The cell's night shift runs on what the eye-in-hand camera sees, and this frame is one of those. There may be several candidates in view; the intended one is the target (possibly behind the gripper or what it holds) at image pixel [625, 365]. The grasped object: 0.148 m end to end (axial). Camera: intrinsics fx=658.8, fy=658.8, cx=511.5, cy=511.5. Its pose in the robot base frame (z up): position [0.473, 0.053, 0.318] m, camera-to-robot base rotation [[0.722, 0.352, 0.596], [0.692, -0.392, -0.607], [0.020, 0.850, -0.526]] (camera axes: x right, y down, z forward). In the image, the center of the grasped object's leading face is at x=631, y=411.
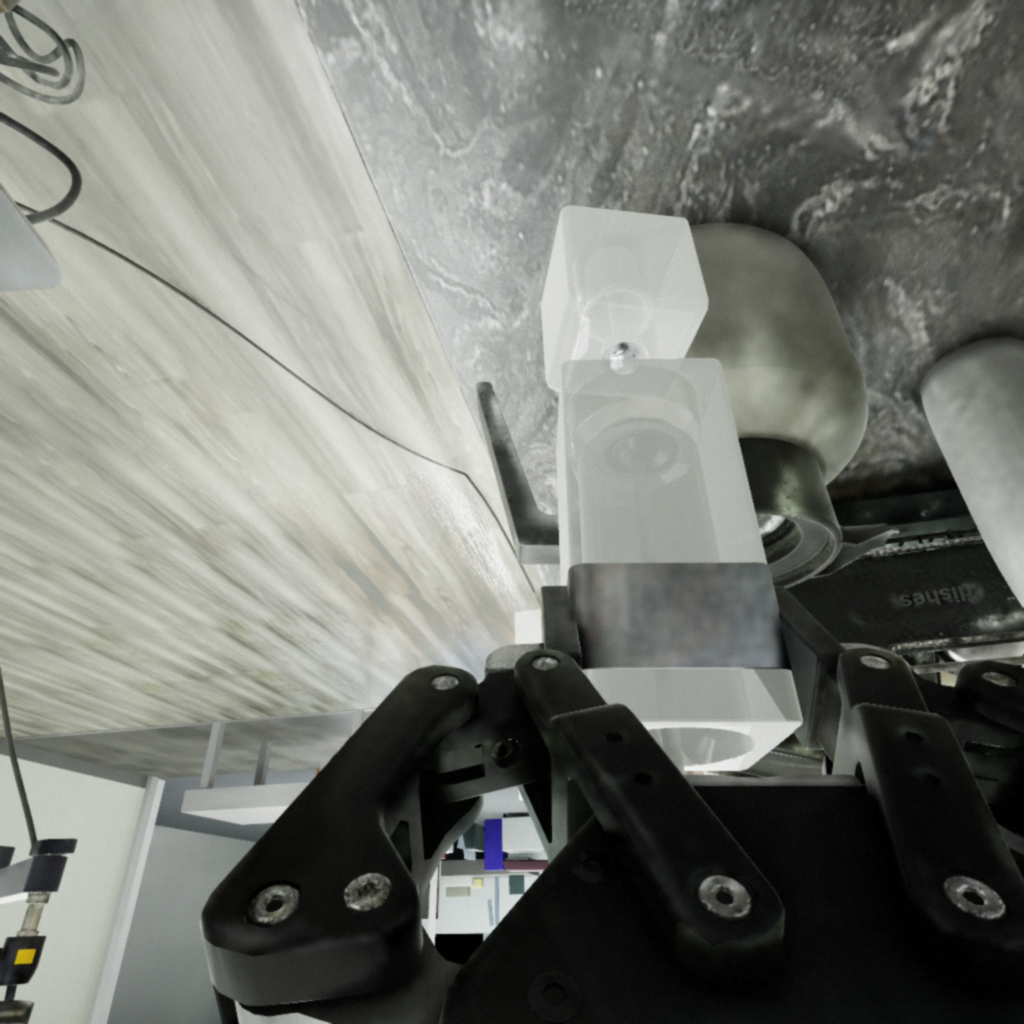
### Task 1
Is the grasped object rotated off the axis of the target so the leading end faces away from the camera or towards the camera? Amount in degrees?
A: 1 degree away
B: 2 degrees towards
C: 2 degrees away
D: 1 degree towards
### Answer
C

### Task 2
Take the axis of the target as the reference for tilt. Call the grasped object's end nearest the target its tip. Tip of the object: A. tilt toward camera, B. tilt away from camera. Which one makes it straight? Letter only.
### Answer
A

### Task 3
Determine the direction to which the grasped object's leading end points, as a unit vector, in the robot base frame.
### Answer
[0.04, 0.00, -1.00]

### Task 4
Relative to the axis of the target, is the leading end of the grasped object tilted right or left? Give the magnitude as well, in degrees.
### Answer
1 degree right

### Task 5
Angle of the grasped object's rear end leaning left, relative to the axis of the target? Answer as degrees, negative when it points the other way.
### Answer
1

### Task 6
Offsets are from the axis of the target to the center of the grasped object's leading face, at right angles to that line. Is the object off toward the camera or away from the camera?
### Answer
toward the camera

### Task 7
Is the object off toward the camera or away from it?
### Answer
toward

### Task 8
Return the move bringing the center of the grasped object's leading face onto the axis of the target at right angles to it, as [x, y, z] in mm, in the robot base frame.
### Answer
[2.1, -1.0, 0.0]
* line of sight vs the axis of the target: 47 degrees
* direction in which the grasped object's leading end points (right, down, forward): [0.01, -0.84, 0.55]
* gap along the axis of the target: 22.3 mm
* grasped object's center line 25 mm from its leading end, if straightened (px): x=640, y=475
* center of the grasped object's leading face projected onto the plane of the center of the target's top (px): x=623, y=361
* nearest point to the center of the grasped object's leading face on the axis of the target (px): x=632, y=416
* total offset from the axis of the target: 2.4 mm
